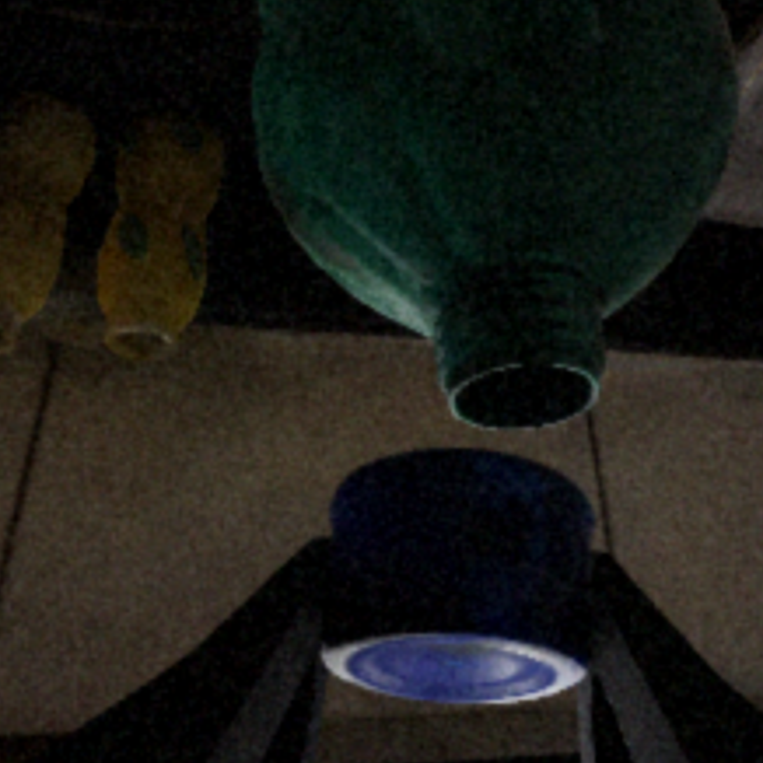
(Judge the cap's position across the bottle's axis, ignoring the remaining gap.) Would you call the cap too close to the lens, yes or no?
Yes
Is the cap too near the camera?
Yes
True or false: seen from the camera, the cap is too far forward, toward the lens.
True
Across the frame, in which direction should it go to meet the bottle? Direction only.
right
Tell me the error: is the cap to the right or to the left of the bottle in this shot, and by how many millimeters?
To the left, 10.7 millimeters
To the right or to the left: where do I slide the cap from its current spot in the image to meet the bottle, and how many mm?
To the right, 10.7 mm
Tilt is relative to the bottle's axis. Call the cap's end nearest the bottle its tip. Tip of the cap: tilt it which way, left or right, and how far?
6° to the left
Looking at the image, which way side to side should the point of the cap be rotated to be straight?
Left
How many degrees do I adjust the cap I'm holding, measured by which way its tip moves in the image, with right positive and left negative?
-6°
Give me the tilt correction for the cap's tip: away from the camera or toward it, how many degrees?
Toward the camera, 6°
